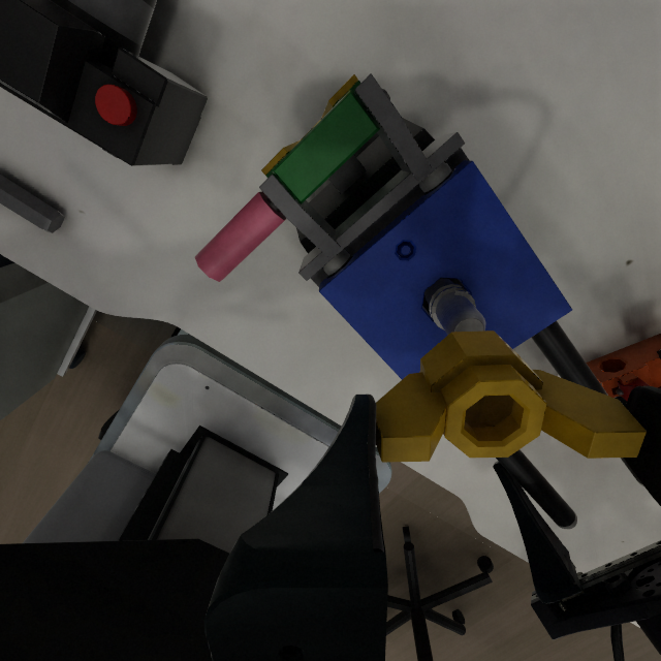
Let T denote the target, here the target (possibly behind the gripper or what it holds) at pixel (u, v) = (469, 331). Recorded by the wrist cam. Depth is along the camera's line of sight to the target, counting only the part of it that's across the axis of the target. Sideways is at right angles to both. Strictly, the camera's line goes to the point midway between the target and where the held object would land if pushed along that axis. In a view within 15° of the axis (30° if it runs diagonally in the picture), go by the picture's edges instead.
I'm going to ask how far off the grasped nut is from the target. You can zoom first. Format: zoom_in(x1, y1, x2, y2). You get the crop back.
zoom_in(320, 260, 560, 500)
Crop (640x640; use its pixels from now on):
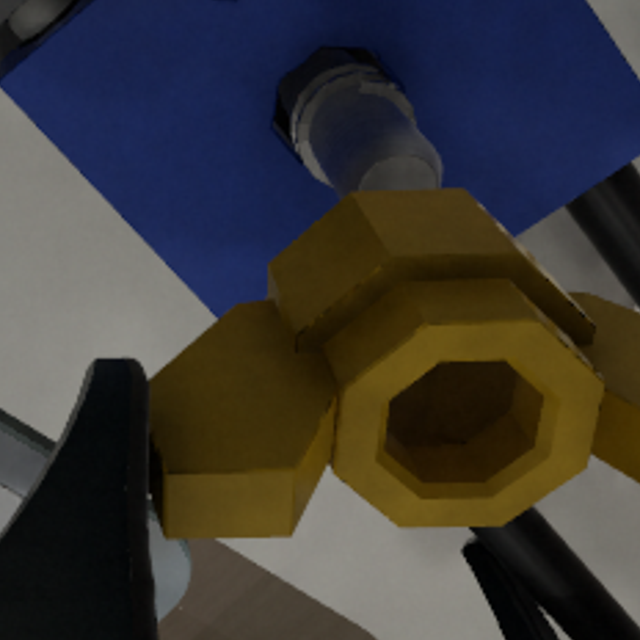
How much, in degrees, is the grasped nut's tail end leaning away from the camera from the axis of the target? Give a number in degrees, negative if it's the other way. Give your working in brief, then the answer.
If it were straight, the grasped nut would be seen about 36° from end-on
It's seen about 35° from end-on
Its tail end leans 36 - 35 = 1° toward the camera, so its leading end points away from the camera
Answer: -1
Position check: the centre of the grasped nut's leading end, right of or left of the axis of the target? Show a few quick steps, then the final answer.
Leading end at (392, 303), target at (397, 190)
Gap along the axis ≈ 22.6 mm
Pushed straight on, it lands at (347, 226)
Its miss has a component of 62.3 px left
Scale that way ≈ 6.78 px/mm
Offset = 62.3 / 6.78 = 9.2 mm
Answer: Left
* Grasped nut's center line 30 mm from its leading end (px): (477, 448)
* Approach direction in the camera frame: [0.02, -0.42, 0.91]
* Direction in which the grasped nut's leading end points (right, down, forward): [0.03, -0.41, 0.91]
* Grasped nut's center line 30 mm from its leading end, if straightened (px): (479, 449)
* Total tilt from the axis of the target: 1°
